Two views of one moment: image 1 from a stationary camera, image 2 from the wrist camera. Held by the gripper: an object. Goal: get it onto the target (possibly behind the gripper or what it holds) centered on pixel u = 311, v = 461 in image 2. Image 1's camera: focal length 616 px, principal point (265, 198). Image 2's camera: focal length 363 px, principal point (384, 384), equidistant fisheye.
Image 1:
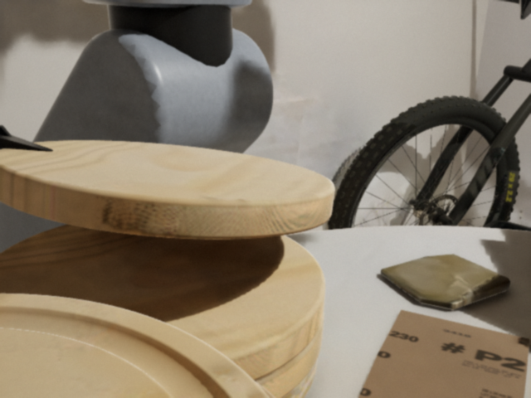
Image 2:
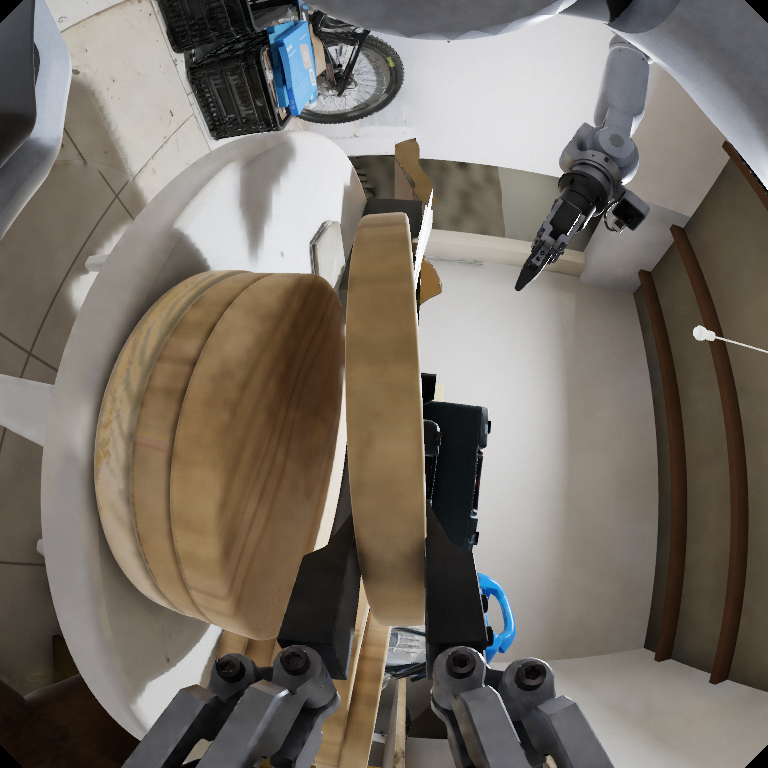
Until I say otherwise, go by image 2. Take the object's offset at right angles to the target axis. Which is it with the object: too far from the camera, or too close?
Too close to the camera, 10.7 mm.
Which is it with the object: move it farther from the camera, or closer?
Move it farther from the camera, 10.7 mm.
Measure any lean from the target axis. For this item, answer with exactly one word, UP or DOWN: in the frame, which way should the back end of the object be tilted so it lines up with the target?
DOWN
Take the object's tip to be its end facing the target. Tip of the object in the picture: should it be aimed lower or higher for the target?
higher
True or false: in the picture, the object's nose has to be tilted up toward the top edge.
True
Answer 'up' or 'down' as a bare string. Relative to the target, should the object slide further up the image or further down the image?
down
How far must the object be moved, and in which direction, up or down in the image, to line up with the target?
27.5 mm down
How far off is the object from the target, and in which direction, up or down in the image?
27.5 mm up
